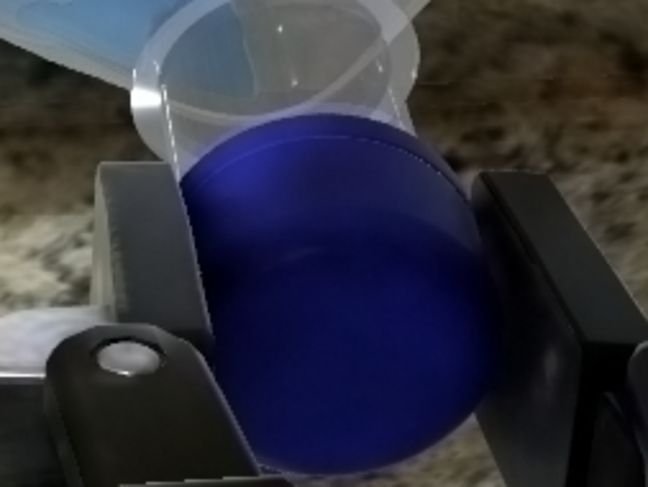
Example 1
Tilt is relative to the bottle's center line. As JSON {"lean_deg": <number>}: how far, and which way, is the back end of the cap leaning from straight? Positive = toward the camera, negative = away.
{"lean_deg": 18}
